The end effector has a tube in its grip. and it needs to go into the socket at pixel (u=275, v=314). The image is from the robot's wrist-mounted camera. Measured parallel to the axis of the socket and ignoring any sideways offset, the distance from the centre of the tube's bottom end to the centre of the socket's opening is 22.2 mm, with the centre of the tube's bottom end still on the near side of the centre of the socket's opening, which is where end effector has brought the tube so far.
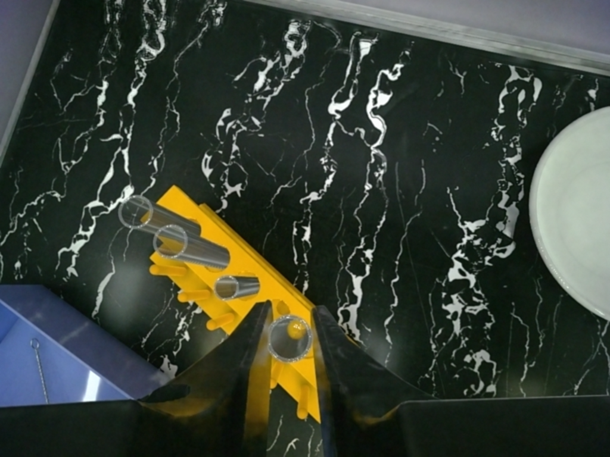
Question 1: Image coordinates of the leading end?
(297, 329)
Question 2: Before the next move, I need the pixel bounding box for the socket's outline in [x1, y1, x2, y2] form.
[261, 299, 290, 329]
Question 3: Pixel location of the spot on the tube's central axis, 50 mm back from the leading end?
(295, 330)
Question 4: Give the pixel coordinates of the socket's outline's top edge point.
(276, 299)
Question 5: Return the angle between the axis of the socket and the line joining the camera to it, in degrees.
7°
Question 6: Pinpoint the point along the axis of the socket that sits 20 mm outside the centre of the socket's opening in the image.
(273, 316)
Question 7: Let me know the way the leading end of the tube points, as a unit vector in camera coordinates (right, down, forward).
[0.00, 0.23, 0.97]
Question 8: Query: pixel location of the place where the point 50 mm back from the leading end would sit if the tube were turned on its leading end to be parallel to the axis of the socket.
(292, 339)
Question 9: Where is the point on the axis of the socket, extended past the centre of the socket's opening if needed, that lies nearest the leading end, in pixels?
(272, 316)
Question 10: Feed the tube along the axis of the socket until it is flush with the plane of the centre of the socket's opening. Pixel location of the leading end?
(298, 325)
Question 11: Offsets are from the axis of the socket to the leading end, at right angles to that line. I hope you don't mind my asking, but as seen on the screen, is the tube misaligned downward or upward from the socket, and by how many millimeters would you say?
Downward, 8.3 mm
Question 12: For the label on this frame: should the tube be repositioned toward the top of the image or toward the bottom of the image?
Top
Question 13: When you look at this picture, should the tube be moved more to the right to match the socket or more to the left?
left
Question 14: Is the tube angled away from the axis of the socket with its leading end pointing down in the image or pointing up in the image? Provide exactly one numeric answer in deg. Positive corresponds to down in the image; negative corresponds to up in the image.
6
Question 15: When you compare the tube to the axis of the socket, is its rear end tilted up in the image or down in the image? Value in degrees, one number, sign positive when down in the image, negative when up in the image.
-6
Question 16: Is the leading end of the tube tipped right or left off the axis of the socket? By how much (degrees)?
left, 2°
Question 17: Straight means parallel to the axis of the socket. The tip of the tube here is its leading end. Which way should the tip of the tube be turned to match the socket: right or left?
Right
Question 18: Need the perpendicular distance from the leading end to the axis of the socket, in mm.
19.2 mm
